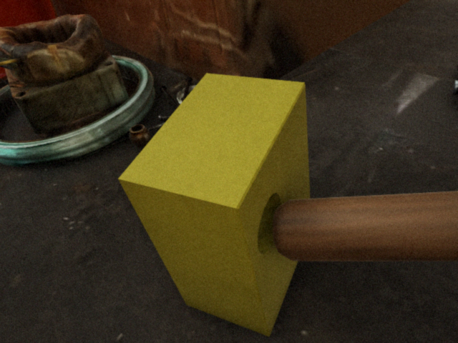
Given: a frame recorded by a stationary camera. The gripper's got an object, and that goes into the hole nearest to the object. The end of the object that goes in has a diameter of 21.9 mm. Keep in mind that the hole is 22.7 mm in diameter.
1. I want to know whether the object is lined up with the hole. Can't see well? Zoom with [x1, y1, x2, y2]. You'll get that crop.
[190, 83, 450, 343]
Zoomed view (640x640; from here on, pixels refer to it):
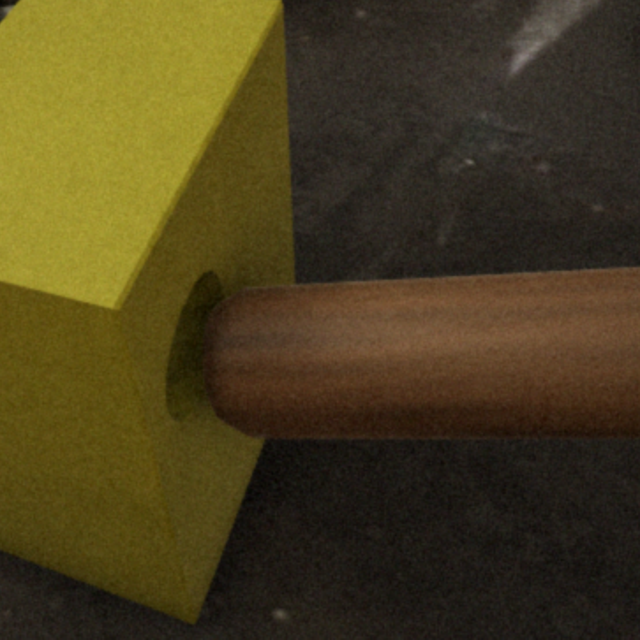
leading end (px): (219, 362)
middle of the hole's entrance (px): (195, 345)
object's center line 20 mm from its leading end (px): (355, 359)
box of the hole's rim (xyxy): [165, 271, 222, 421]
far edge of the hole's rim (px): (215, 351)
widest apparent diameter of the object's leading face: 125 px
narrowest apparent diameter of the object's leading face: 40 px
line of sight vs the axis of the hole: 73°
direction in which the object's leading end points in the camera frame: [-0.90, 0.09, 0.43]
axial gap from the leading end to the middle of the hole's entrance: 3 mm
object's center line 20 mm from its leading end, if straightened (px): (353, 398)
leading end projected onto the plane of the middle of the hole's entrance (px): (198, 357)
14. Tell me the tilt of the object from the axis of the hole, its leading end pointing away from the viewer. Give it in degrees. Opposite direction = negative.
4
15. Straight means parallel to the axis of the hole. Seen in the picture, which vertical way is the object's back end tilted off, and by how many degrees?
Up, 15°
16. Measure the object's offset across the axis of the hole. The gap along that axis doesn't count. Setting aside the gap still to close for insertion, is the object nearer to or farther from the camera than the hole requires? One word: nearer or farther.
farther
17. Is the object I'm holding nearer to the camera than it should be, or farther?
It's farther than it should be.
